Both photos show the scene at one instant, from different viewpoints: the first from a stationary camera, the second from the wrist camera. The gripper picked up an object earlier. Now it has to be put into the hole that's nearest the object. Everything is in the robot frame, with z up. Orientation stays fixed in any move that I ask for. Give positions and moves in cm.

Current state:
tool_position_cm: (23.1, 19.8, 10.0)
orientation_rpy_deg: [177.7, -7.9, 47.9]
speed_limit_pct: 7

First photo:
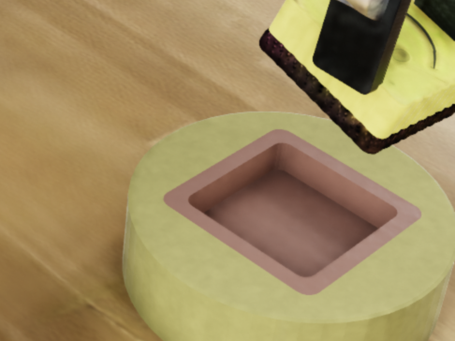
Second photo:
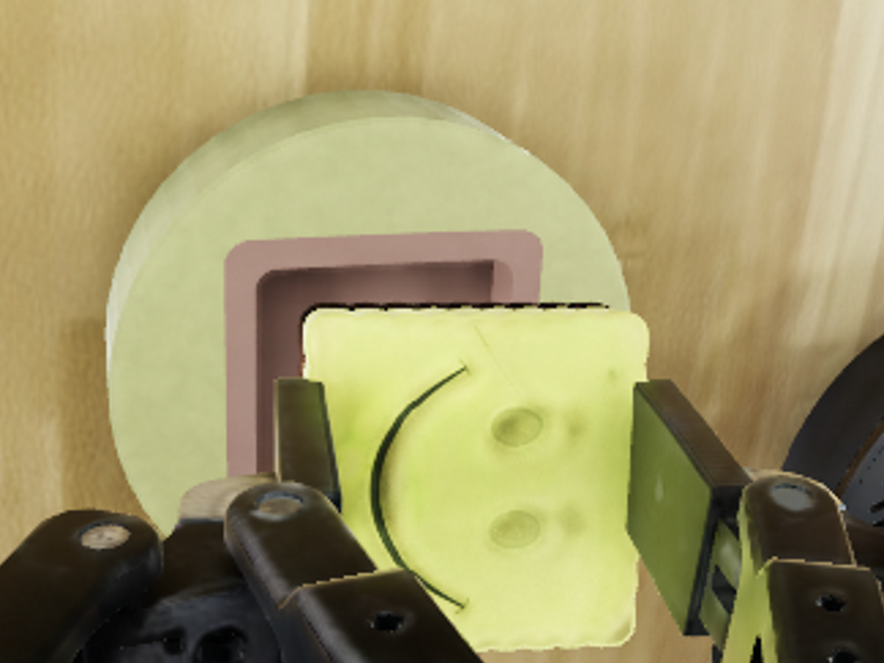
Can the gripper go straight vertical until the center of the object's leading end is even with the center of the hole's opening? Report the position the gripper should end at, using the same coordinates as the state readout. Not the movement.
(23.1, 19.8, 4.1)
